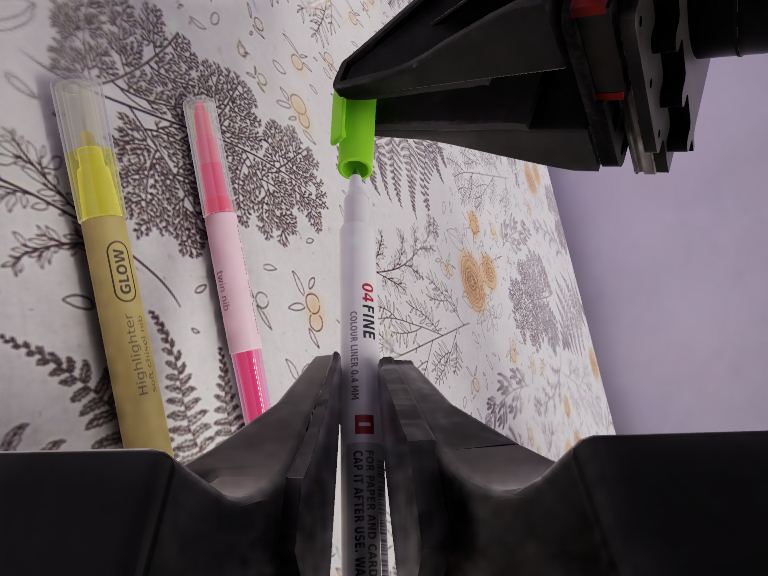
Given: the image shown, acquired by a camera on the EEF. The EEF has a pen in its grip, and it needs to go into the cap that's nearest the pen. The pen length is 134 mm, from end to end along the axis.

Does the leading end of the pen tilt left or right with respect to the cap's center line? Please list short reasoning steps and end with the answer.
Leading end at (355, 168)
50 mm back along its center line: (358, 313)
If it were straight, that would be at (346, 313)
The difference has a component of 12.4 px right
At about 3.73 px/mm, that's 12.4 / 3.73 = 3.3 mm
Its tail end leans asin(3.3 / 50) = 4° that way, so its leading end points left
Answer: Left

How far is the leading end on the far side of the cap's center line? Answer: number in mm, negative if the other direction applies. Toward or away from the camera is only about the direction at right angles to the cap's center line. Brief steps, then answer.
Leading end at (355, 168), cap at (355, 169)
Gap along the axis ≈ 3.1 mm
Pushed straight in, it lands at (355, 160)
Its miss has a component of 9.0 px to the near side
Scale that way ≈ 2.09 px/mm
Offset = 9.0 / 2.09 = 4.3 mm
Answer: -4.3

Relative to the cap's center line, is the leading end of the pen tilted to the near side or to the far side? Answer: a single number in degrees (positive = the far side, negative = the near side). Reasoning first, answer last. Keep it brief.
If it were straight, the pen would be seen about 50° from end-on
It's seen about 49° from end-on
Its tail end leans 50 - 49 = 1° to the near side, so its leading end points to the far side
Answer: 1

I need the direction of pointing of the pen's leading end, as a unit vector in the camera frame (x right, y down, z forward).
[-0.04, -0.87, 0.49]

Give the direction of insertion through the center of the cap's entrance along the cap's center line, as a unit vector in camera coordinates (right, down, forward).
[0.03, -0.88, 0.48]

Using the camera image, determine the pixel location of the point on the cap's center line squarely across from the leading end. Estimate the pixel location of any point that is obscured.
(354, 177)
